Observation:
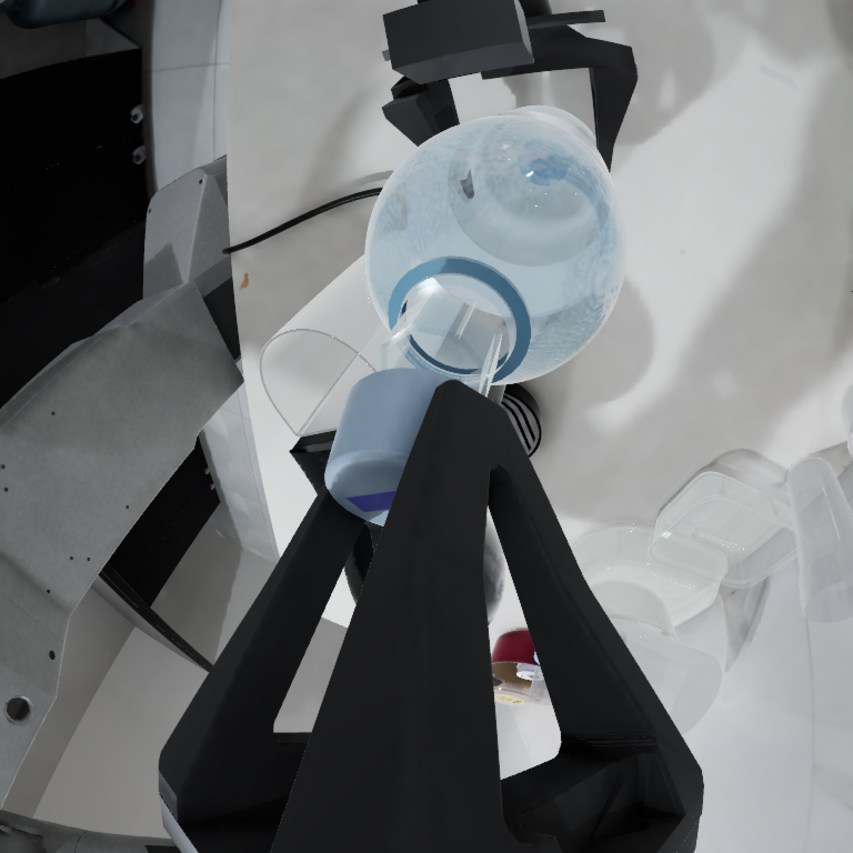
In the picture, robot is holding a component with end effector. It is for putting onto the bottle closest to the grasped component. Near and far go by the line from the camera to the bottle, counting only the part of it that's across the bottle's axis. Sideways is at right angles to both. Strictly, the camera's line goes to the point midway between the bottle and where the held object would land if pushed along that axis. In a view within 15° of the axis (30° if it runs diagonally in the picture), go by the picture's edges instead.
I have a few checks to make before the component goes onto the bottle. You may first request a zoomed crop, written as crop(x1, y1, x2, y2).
crop(280, 230, 530, 480)
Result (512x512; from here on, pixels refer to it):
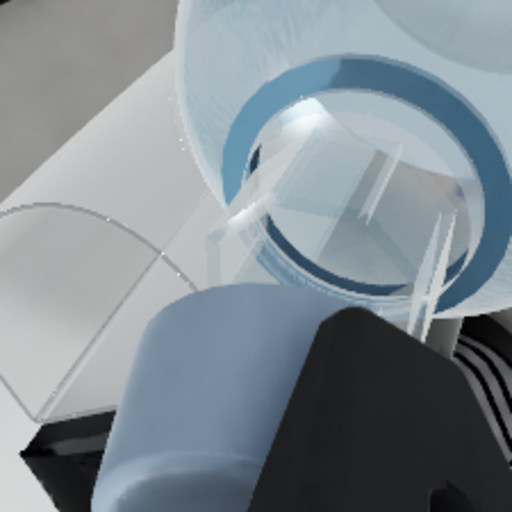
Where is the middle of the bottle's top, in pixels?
(312, 298)
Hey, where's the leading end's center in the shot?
(282, 391)
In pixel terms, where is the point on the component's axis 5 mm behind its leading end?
(273, 434)
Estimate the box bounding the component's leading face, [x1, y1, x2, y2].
[135, 282, 435, 476]
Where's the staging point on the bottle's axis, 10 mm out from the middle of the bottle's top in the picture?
(277, 366)
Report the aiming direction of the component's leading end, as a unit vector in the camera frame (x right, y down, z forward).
[0.15, -0.79, 0.60]
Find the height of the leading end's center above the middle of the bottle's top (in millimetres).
6 mm
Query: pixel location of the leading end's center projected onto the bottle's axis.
(293, 335)
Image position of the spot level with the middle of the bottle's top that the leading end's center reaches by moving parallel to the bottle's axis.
(301, 353)
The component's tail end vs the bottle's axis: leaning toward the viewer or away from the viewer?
Away
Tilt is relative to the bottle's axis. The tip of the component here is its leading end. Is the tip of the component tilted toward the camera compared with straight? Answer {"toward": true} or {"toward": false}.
{"toward": true}
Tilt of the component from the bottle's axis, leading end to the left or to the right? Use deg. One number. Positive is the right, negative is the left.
-11
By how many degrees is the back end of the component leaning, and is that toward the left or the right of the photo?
11°, toward the right.
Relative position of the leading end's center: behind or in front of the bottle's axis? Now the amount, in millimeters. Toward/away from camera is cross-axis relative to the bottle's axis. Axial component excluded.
Behind, 7 mm
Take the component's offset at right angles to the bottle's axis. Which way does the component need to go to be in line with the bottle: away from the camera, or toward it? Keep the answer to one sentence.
It needs to go toward the camera.
